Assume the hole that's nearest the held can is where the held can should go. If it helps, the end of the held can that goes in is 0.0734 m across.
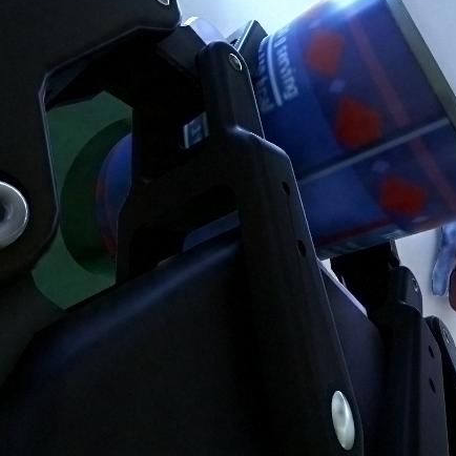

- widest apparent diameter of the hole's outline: 170 px
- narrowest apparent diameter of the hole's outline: 132 px
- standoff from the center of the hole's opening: 28.1 mm
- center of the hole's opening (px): [142, 194]
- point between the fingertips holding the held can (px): [304, 113]
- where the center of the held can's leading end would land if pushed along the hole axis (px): [135, 197]
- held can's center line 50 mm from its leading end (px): [266, 162]

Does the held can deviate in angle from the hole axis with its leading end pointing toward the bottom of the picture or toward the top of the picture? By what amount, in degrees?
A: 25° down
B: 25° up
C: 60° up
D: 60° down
A
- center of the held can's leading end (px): [176, 205]
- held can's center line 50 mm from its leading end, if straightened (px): [275, 225]

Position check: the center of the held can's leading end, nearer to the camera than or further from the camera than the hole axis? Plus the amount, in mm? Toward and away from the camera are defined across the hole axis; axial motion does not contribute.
nearer, 3.4 mm

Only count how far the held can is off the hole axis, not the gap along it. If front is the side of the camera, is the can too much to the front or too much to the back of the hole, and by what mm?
Too much to the front, 3.4 mm.
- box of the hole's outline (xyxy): [59, 115, 198, 279]

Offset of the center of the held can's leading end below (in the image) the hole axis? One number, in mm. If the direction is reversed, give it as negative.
+2.0

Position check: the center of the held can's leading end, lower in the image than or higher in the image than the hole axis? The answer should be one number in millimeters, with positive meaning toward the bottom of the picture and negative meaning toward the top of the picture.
+2.0
